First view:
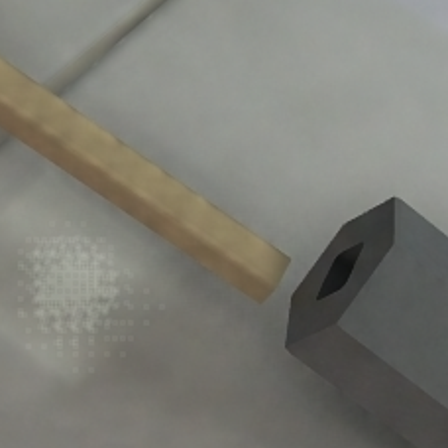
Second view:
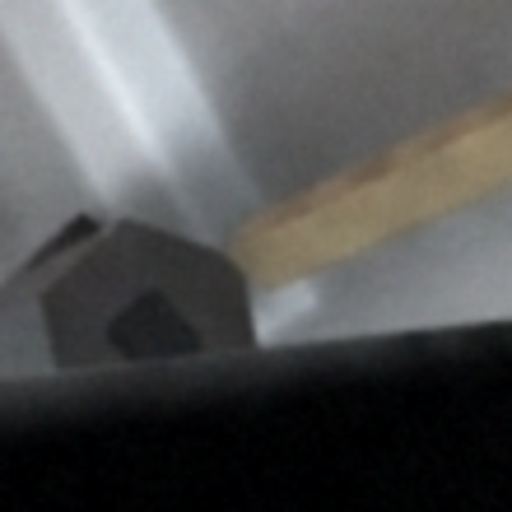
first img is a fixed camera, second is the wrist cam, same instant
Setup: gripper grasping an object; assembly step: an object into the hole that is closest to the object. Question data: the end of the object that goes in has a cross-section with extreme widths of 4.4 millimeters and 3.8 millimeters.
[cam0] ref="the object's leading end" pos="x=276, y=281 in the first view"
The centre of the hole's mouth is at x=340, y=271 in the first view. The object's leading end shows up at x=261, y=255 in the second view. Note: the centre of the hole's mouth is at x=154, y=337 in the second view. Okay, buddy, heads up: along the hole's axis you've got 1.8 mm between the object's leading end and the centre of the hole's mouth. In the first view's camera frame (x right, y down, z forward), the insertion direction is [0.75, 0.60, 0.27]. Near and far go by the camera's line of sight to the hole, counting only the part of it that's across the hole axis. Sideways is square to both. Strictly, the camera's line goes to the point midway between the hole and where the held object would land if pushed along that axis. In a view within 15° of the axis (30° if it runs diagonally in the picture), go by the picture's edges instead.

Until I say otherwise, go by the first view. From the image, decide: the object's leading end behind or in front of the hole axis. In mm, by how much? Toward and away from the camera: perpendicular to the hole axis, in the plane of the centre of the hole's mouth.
8 mm behind

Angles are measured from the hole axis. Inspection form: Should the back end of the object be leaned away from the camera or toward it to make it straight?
The back end should be leaned 8.7° toward the camera.

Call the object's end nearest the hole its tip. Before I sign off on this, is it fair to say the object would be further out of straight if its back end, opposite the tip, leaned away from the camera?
Yes

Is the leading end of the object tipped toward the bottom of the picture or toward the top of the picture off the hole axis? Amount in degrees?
2.7 degrees up

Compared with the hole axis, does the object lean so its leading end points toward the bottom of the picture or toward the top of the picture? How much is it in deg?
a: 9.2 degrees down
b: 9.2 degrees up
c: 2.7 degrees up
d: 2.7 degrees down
c

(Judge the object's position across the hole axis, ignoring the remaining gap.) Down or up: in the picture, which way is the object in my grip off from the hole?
down

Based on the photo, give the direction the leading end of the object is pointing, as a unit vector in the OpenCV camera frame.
[0.81, 0.57, 0.13]

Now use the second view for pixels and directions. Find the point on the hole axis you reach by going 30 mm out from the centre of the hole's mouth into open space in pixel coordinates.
x=323, y=265

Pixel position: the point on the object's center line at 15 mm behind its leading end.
x=374, y=201

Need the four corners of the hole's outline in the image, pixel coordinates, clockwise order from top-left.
x=101, y=330, x=153, y=283, x=206, y=344, x=156, y=392

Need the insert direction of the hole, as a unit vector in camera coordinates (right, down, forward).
[-0.45, 0.19, 0.87]

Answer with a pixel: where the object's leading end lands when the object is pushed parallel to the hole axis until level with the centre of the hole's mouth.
x=252, y=259

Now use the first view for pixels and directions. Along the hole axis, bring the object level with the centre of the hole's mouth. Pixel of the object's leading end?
x=290, y=292

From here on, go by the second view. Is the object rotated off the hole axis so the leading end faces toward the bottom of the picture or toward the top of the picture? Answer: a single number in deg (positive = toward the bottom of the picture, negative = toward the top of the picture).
+0.4
